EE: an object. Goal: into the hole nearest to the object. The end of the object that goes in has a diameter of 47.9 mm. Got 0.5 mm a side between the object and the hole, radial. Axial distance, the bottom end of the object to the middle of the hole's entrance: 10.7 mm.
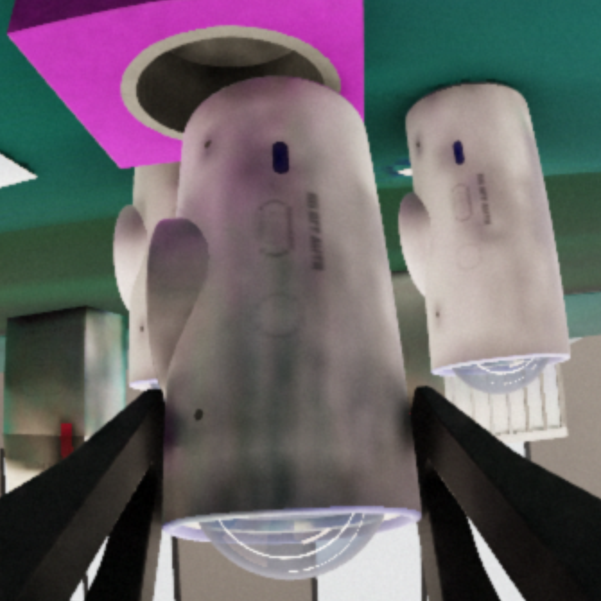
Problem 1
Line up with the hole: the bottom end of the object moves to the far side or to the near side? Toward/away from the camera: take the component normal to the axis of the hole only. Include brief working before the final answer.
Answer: Leading end at [274, 143], hole at [230, 94]
Gap along the axis ≈ 10.7 mm
Pushed straight in, it lands at [273, 108]
Its miss has a component of 14.5 px to the far side
Scale that way ≈ 2.0 px/mm
Offset = 14.5 / 2.0 = 7.2 mm
=> near side

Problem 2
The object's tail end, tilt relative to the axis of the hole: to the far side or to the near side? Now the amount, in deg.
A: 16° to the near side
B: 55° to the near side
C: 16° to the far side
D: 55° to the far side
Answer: A

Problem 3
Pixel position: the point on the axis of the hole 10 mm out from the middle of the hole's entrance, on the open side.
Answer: [230, 128]

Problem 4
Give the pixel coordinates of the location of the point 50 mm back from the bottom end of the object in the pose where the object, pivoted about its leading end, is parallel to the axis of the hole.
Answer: [281, 333]
